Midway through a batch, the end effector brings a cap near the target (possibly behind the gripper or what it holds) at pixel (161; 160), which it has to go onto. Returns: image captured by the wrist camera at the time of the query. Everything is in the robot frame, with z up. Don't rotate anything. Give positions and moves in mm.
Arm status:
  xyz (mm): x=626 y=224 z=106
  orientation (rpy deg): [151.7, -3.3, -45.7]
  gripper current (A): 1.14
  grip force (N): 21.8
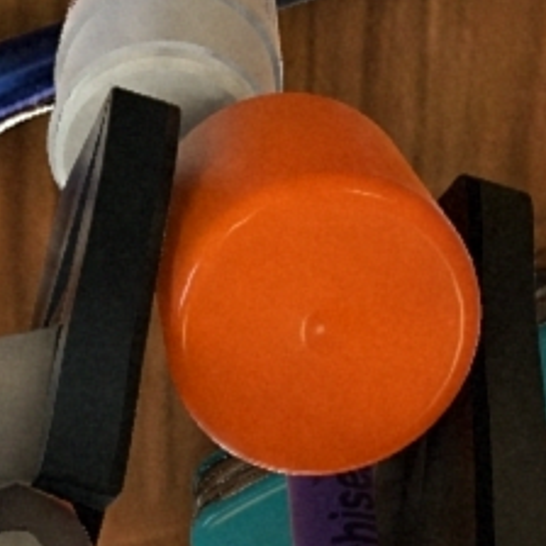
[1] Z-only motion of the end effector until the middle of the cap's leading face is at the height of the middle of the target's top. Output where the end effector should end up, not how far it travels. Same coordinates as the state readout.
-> x=626 y=224 z=98
